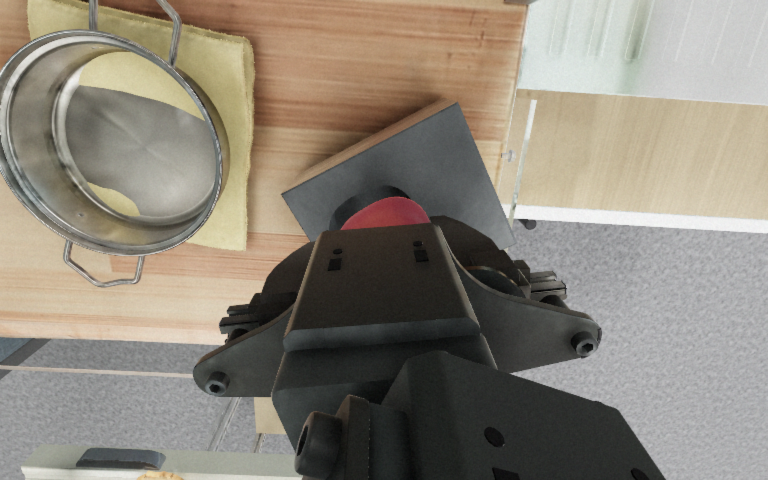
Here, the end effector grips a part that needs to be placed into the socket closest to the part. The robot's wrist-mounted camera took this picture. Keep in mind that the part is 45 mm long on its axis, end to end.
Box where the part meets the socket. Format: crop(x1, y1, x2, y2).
crop(290, 150, 510, 370)
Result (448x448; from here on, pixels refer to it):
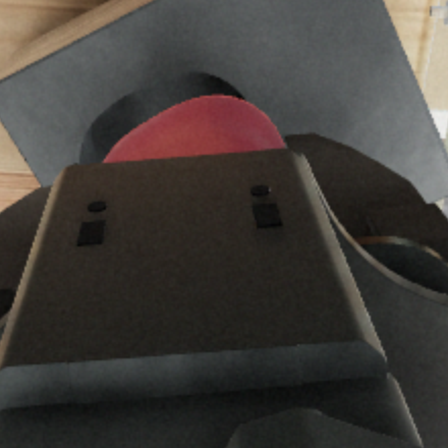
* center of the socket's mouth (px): [176, 162]
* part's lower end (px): [198, 191]
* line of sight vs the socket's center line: 20.1°
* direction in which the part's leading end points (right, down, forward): [-0.01, -0.37, 0.93]
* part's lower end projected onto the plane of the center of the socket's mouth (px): [197, 162]
